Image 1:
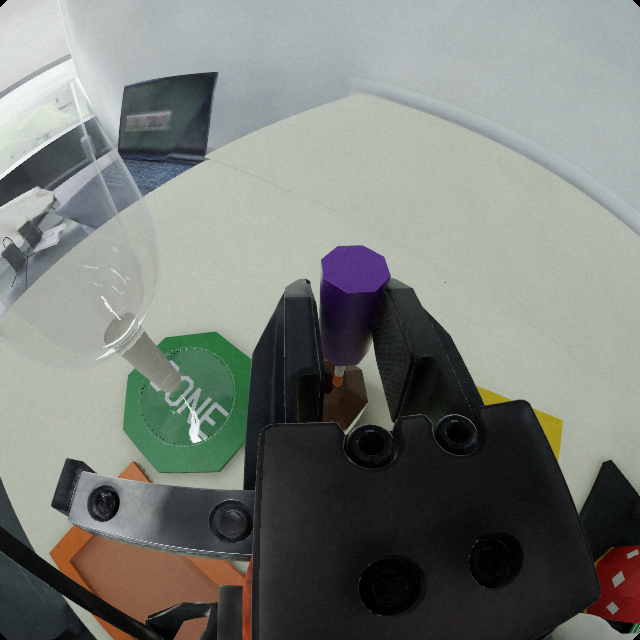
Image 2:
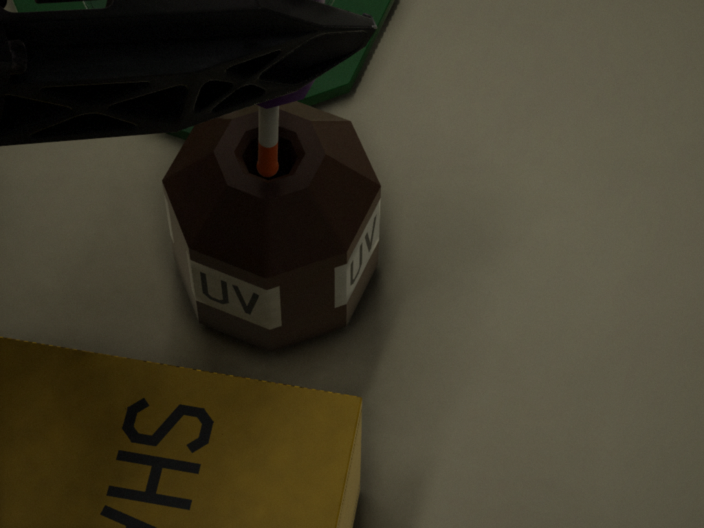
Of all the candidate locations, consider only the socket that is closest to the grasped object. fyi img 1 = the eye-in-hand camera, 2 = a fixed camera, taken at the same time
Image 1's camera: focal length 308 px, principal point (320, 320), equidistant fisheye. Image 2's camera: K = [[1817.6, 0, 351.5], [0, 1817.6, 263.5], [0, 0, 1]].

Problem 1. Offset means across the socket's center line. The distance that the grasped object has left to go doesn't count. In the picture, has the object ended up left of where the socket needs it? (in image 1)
No
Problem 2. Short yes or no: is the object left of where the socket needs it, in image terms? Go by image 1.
No
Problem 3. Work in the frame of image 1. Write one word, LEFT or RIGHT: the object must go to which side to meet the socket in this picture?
LEFT
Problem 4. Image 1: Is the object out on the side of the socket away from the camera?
No
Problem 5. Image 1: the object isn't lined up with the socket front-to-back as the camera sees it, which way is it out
forward, toward the camera
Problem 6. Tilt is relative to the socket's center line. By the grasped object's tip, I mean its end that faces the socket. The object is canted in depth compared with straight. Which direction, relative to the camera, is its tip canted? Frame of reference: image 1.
Toward the camera
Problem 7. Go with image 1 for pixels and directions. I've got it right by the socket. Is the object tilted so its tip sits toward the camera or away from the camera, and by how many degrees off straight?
Tip toward the camera, 3°
